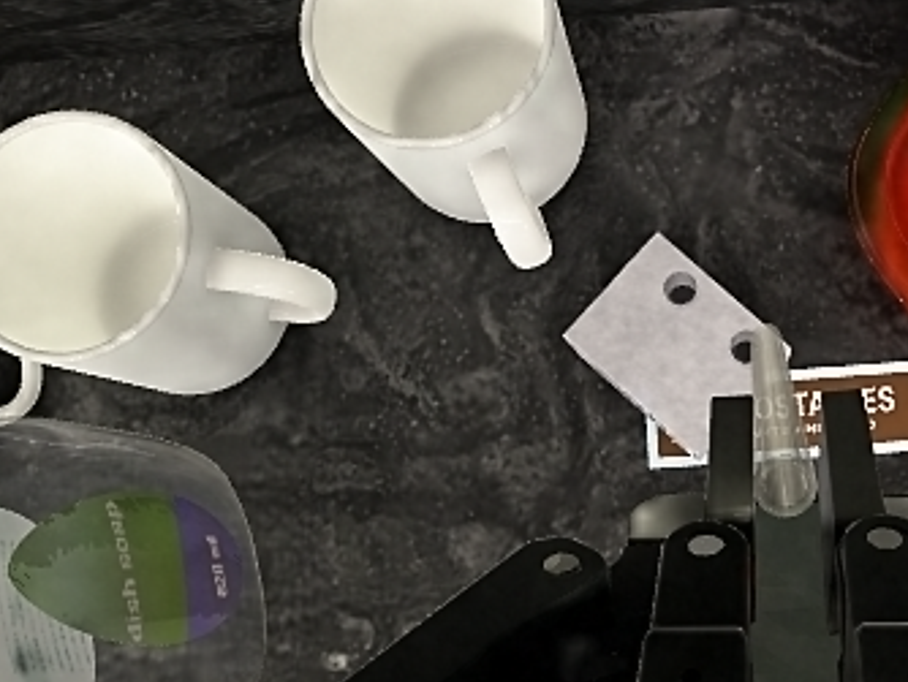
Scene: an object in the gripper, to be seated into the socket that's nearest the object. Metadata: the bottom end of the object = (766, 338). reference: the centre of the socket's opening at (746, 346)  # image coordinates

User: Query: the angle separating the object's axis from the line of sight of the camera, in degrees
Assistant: 6 deg
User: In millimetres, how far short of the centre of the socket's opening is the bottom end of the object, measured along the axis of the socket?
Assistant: Can't tell exactly from nearly end-on: probably 0 to 24 mm. A look from the side would settle it.
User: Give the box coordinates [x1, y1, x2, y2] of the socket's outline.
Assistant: [730, 330, 763, 363]
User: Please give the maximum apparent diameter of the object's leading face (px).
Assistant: 30 px
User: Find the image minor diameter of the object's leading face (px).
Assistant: 30 px
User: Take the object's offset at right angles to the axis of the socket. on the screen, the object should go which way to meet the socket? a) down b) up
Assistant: a
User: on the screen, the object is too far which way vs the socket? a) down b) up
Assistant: b
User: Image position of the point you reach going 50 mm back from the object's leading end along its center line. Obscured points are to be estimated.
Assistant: (768, 357)
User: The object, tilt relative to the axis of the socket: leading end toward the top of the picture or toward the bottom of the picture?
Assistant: Up
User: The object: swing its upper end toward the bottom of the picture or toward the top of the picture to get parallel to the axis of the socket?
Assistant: Up
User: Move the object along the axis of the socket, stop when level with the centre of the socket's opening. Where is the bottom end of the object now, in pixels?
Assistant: (766, 340)
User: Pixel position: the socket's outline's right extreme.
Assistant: (763, 346)
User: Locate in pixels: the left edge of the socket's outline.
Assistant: (729, 346)
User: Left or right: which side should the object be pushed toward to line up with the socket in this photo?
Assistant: left
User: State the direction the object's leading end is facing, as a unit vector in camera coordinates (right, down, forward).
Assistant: [0.08, -0.20, 0.98]
